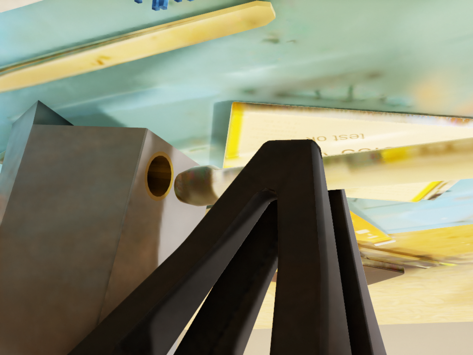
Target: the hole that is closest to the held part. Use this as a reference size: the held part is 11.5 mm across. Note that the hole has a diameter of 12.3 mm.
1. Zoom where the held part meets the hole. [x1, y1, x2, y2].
[100, 100, 260, 260]
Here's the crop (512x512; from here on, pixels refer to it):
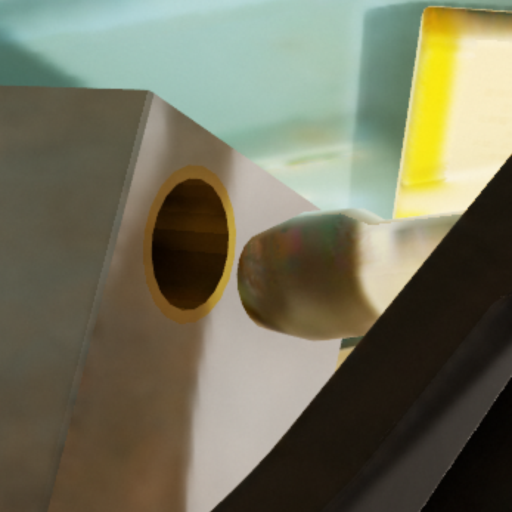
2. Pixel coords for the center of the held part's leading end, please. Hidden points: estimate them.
(269, 281)
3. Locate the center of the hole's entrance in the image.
(191, 244)
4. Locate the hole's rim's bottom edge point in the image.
(185, 310)
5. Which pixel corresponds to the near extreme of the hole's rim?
(151, 240)
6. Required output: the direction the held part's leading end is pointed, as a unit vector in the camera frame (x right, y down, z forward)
[-0.82, 0.09, 0.56]
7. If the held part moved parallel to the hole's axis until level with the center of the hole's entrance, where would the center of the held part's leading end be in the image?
(188, 273)
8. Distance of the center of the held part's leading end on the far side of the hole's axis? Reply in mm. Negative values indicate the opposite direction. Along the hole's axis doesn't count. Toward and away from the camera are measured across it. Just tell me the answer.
-0.1
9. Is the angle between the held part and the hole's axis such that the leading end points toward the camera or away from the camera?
Away
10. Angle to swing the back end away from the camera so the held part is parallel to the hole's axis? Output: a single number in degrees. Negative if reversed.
8
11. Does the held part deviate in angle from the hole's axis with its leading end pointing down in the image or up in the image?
Down
